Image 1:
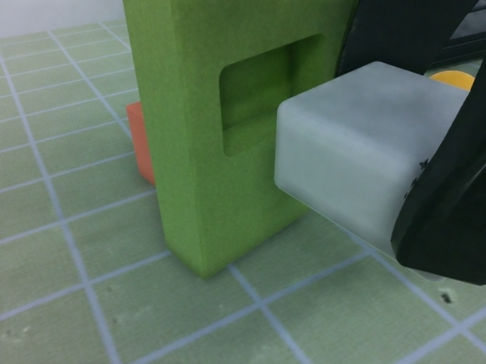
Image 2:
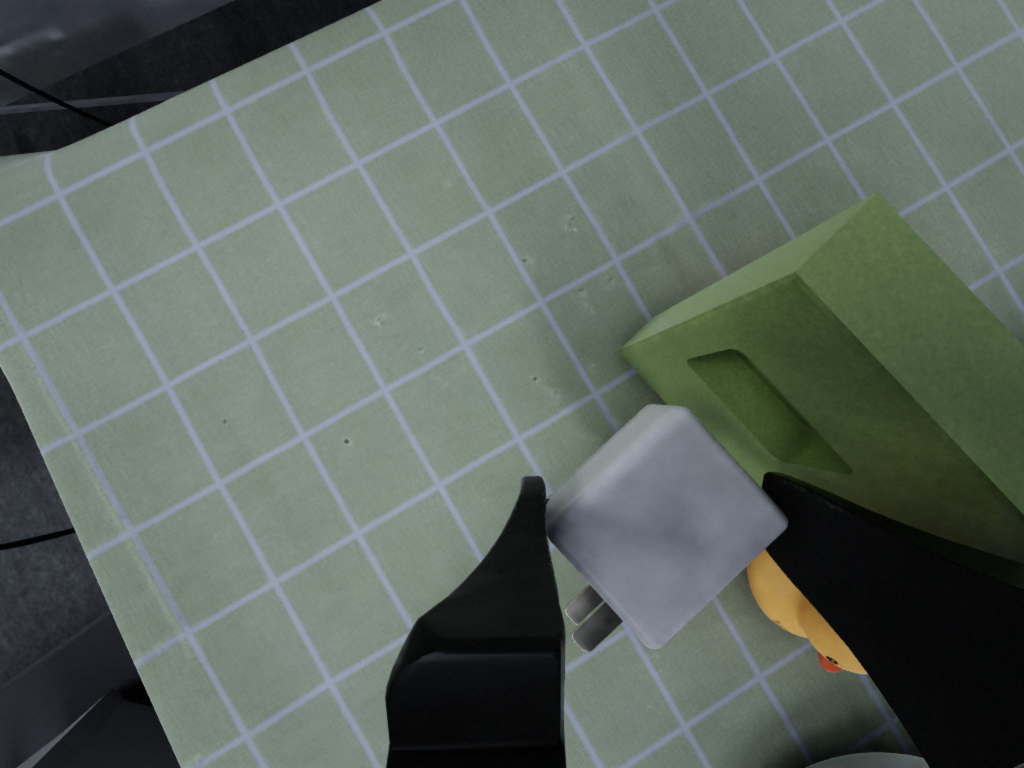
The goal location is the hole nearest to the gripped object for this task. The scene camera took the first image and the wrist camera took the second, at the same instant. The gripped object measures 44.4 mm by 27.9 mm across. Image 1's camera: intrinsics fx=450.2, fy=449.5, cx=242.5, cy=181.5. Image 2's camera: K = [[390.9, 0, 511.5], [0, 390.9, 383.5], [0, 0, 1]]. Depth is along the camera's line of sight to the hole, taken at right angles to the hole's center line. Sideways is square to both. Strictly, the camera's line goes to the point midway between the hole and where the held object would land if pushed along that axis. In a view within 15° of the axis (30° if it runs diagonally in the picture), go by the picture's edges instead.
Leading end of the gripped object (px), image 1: (322, 119)
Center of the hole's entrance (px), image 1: (276, 93)
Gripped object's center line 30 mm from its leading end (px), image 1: (413, 161)
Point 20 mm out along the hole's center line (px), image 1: (326, 113)
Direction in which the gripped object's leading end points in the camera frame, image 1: [-0.67, -0.44, 0.60]
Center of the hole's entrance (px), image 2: (760, 411)
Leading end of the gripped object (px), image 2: (716, 454)
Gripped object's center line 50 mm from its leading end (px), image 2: (594, 567)
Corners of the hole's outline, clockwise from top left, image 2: (683, 360), (737, 346), (859, 477), (777, 460)
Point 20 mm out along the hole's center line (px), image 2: (713, 457)
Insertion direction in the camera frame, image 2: [0.73, -0.68, 0.07]
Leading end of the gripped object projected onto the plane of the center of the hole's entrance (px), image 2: (755, 414)
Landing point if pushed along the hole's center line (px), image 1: (280, 102)
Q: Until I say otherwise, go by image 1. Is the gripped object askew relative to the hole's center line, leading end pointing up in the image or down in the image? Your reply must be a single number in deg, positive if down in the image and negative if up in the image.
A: -2
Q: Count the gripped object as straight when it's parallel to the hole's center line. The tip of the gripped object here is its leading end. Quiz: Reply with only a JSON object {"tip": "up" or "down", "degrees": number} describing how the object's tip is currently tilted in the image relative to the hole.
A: {"tip": "up", "degrees": 2}
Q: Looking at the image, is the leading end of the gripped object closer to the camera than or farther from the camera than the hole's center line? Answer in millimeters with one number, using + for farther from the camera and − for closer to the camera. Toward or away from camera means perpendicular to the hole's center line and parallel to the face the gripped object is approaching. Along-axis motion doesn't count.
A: 3.4
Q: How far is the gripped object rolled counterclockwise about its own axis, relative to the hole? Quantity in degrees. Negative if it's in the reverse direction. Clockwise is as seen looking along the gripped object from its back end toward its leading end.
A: 0
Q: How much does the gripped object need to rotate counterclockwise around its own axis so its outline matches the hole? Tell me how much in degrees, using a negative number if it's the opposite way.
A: 0
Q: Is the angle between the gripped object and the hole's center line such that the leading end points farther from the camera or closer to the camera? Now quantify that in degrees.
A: Closer, 1 deg
